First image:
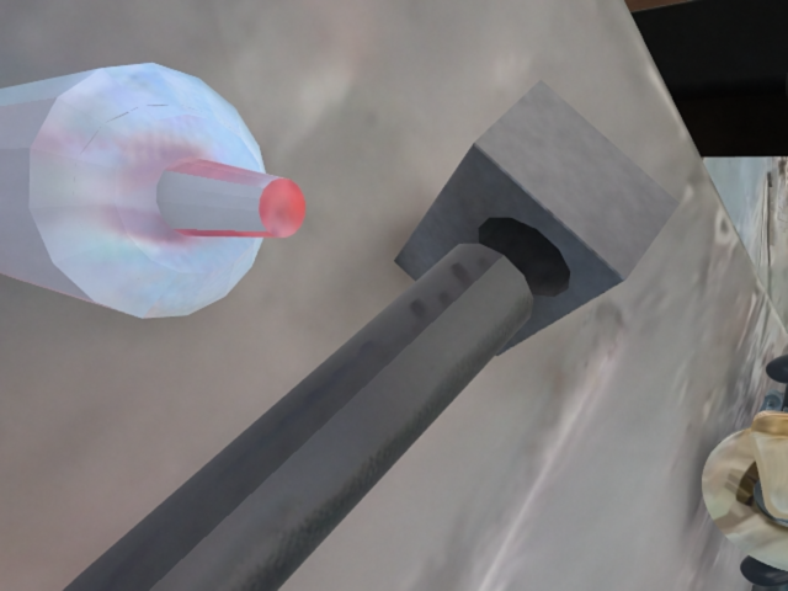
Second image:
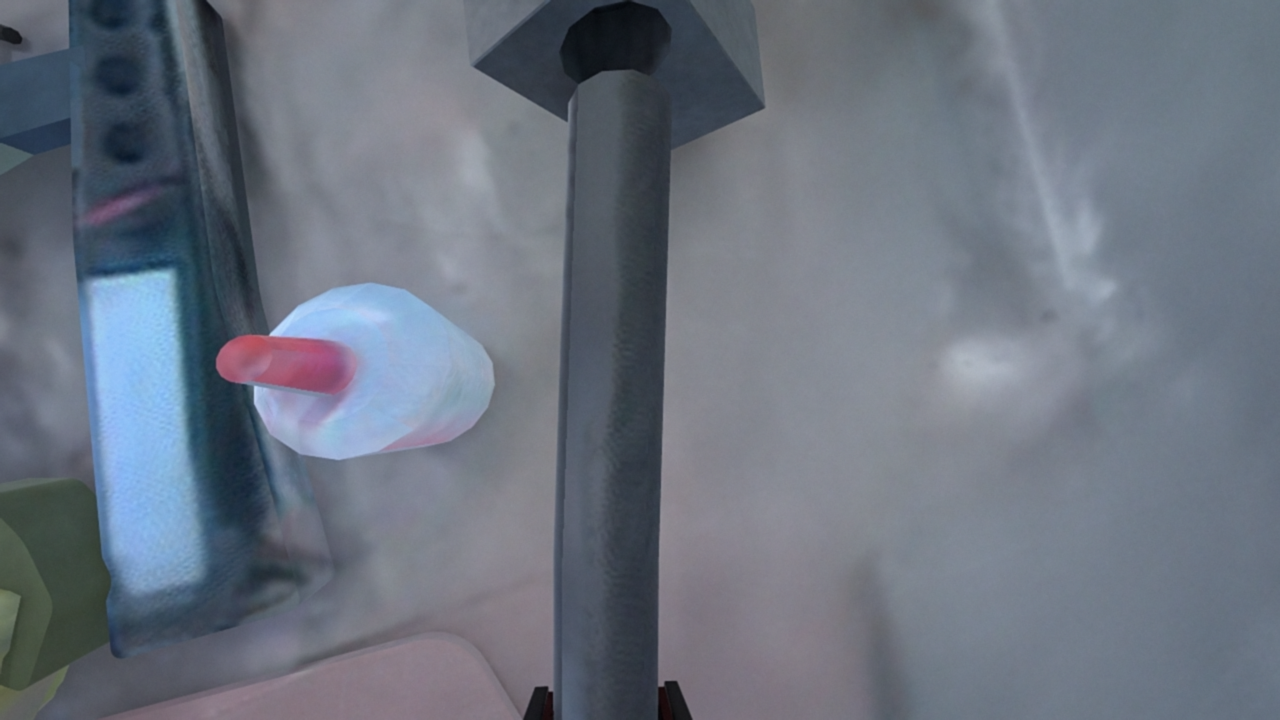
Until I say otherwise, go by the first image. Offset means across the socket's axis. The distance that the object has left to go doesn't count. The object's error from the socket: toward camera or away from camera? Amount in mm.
Away from camera, 3 mm.

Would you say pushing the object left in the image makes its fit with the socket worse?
Yes

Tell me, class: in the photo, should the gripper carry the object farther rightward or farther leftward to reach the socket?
It should carry it farther rightward.

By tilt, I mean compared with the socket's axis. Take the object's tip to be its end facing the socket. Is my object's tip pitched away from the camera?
Yes.

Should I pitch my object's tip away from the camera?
No.

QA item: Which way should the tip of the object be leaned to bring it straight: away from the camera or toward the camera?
The tip should be leaned 7° toward the camera.
